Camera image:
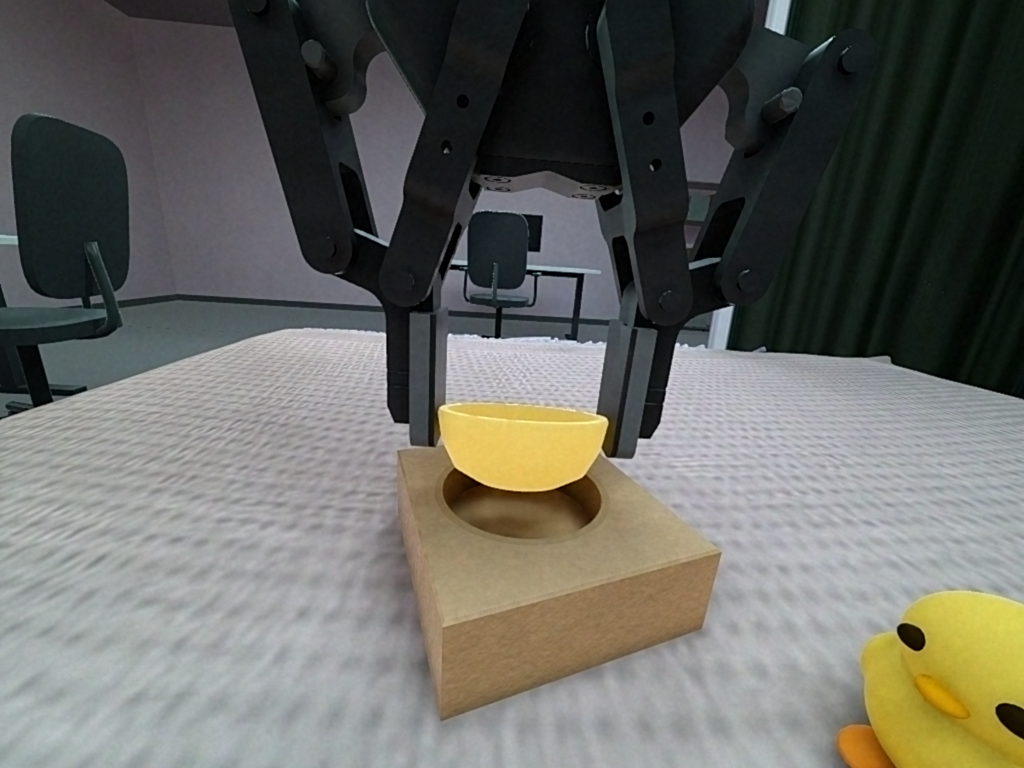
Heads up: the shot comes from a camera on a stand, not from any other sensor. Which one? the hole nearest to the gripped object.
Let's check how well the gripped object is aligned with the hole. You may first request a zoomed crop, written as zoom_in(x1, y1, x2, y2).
zoom_in(320, 350, 660, 690)
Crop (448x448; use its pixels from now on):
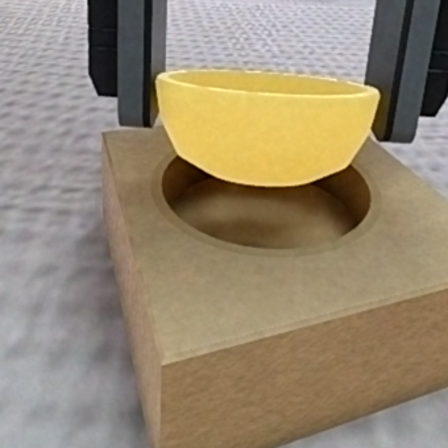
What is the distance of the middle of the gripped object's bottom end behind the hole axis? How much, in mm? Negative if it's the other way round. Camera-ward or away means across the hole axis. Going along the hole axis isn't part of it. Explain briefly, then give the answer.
Bottom at [261, 168], hole at [266, 181]
Gap along the axis ≈ 4.1 mm
Pushed straight in, it lands at [259, 184]
Its miss has a component of 4.2 px toward the viewer
Scale that way ≈ 2.34 px/mm
Offset = 4.2 / 2.34 = 1.8 mm
Answer: -1.8
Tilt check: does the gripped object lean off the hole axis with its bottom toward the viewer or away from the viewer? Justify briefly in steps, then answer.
If it were straight, the gripped object would be seen about 60° from end-on
It's seen about 75° from end-on
Its top leans 75 - 60 = 15° away from the viewer, so its bottom points toward the viewer
Answer: Toward
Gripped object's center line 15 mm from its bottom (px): [265, 102]
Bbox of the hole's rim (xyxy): [161, 134, 370, 248]
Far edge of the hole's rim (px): [269, 134]
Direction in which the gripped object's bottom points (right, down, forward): [-0.07, 1.00, 0.04]
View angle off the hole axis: 59°
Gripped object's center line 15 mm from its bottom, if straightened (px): [265, 107]
